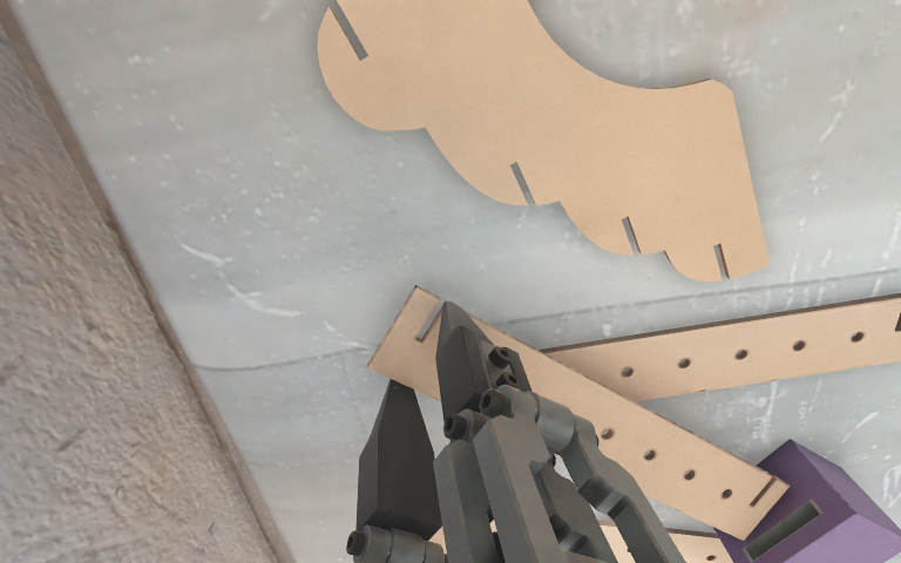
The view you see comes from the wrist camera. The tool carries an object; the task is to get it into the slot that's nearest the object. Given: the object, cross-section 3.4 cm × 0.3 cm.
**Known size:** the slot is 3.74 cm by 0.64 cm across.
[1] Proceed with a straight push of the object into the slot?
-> Not yet. Roll the object 12° clockwise, as seen from its back end. Shift the object 5 mm down in the image and 7 mm toward the camera. Then slide it straight in.

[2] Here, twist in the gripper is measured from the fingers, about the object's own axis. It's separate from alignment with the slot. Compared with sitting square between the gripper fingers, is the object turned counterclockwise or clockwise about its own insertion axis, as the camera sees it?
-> Counterclockwise

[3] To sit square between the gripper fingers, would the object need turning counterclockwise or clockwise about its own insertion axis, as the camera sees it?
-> Clockwise
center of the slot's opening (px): [780, 531]
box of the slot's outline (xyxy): [744, 501, 820, 560]
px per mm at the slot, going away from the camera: 2.4
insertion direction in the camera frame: [0.85, 0.45, 0.28]
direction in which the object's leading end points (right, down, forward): [0.84, 0.46, 0.28]
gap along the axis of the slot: 4 mm
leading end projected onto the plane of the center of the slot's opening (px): [769, 513]
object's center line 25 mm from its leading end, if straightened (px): [727, 493]
